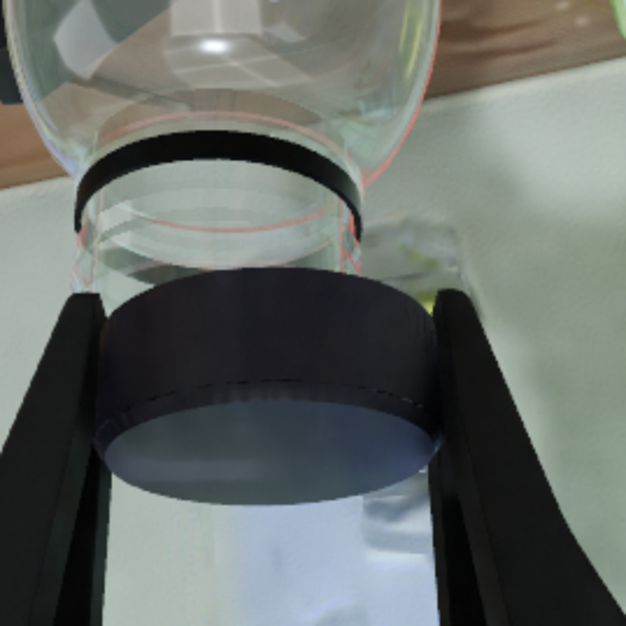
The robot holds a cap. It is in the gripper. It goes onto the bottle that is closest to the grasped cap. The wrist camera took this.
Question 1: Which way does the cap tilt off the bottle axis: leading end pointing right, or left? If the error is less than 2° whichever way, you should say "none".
none
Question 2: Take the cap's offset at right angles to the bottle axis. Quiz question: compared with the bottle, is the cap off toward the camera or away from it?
Toward it
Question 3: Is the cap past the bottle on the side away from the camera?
No
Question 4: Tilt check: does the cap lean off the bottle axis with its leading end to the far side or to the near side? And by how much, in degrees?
far side, 1°
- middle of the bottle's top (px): (217,320)
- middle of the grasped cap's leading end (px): (270,343)
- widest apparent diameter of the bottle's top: 283 px
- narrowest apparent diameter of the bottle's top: 117 px
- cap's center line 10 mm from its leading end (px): (271,425)
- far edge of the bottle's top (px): (218,373)
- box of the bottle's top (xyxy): [73, 255, 357, 372]
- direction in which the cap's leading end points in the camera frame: [-0.05, -0.88, 0.48]
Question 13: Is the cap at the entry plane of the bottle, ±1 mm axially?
no
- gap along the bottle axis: 10 mm
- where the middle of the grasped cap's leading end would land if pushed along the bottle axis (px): (270,269)
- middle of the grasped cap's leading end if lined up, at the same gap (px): (214,389)
